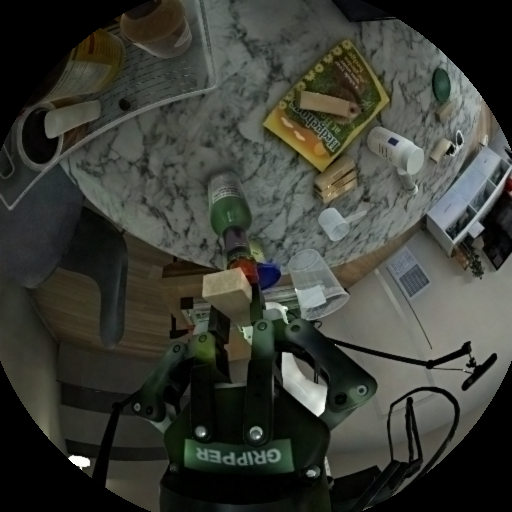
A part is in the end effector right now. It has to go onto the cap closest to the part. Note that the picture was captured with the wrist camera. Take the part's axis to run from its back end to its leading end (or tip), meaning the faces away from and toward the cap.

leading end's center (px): (239, 294)
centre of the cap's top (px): (245, 282)
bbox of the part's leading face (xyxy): [202, 265, 264, 312]
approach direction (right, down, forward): [-0.23, -0.74, 0.64]
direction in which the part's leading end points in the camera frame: [-0.13, -0.79, 0.60]
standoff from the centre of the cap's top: 12.5 mm
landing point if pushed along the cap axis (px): (236, 281)

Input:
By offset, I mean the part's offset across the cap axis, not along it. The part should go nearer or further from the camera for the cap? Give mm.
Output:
Further, 4.7 mm.

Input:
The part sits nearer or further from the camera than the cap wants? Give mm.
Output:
Nearer, 4.7 mm.

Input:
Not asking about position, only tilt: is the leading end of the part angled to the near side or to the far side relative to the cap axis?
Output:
near side

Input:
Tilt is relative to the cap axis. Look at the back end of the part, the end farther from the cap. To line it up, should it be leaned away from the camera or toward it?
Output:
Toward it

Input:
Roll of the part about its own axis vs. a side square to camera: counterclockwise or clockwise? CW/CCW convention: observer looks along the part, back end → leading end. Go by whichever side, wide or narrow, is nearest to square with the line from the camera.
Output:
counterclockwise

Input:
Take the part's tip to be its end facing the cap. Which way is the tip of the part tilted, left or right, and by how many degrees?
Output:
Right, 6 degrees

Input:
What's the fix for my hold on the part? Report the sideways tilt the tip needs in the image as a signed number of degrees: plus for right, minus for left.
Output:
-6°
